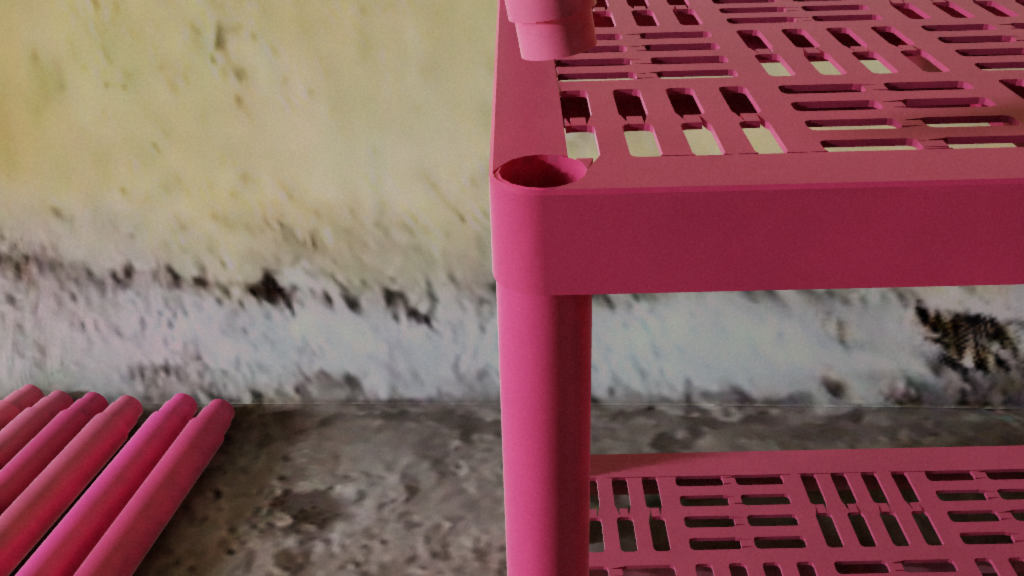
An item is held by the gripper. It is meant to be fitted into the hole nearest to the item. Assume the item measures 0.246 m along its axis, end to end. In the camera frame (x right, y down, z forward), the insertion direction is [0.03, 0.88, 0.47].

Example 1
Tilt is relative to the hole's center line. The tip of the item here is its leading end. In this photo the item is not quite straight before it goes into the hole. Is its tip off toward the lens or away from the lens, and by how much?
Toward the lens, 2°
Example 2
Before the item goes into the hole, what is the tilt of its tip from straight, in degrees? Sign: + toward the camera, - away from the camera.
+2°
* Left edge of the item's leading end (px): [521, 56]
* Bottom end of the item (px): [559, 49]
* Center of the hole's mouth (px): [542, 171]
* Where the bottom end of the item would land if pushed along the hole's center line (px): [559, 163]
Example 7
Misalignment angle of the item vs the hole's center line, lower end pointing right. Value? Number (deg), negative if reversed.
10
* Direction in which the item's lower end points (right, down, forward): [0.19, 0.89, 0.42]
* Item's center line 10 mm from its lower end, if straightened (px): [558, 6]
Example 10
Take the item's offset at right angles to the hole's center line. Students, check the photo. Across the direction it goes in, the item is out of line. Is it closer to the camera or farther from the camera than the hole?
Farther
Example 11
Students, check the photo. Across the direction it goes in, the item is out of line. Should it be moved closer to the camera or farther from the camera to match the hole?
Closer
